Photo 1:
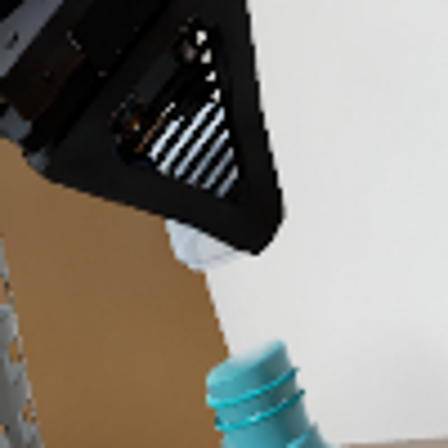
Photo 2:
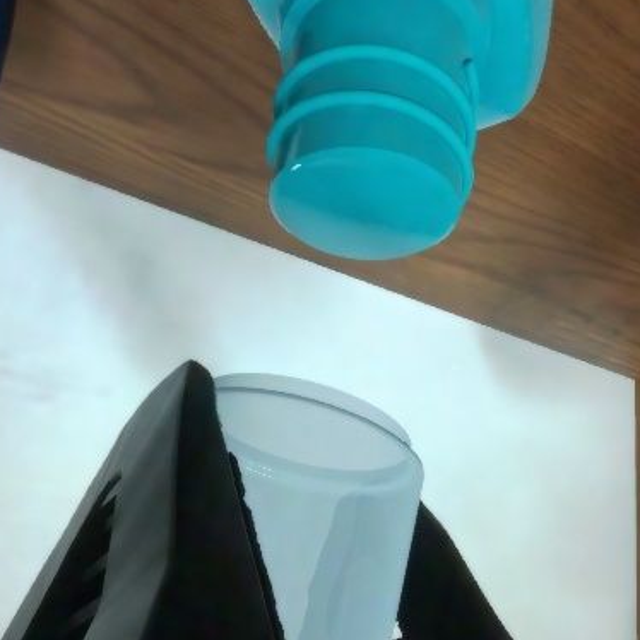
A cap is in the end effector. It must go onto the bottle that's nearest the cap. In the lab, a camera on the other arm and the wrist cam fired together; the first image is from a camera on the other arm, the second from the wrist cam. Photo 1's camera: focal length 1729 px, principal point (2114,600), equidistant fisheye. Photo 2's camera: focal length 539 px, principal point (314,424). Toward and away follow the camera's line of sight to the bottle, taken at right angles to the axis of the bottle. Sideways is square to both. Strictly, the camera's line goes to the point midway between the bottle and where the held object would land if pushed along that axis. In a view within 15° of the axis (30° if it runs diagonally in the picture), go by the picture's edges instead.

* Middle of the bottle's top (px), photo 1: (244,357)
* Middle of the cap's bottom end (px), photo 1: (232,238)
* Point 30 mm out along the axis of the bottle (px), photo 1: (212,248)
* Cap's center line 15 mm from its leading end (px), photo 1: (218,186)
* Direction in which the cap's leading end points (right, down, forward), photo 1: [-0.24, 0.76, 0.60]
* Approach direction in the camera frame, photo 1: [-0.03, 0.86, 0.51]
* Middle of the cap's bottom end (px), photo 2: (302,429)
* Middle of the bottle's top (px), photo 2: (361,218)
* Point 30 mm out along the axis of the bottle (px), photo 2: (336,429)
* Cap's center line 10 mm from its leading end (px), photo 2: (284,497)
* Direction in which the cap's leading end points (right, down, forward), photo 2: [0.23, -0.90, 0.38]
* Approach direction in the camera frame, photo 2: [0.12, -0.98, 0.17]
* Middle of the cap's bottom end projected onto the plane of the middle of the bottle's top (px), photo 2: (327,232)
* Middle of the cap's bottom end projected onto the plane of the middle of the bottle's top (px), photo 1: (263,347)
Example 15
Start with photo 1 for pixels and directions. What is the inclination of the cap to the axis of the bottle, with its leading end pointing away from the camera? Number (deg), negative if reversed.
14
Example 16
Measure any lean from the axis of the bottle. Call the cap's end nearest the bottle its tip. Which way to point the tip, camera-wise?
Toward the camera.
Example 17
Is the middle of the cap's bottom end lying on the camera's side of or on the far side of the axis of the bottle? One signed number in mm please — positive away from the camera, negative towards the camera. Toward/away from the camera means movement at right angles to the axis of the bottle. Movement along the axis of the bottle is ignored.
1
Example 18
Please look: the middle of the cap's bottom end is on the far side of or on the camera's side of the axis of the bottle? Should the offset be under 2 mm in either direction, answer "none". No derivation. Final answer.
none
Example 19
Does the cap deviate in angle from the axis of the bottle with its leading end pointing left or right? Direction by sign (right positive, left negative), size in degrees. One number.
1
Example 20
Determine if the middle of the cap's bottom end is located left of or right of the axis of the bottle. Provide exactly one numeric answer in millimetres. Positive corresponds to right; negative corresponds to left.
6
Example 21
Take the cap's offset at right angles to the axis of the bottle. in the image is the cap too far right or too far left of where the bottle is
too far right
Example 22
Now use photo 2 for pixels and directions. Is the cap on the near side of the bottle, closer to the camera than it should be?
No
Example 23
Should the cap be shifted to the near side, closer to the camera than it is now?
Yes
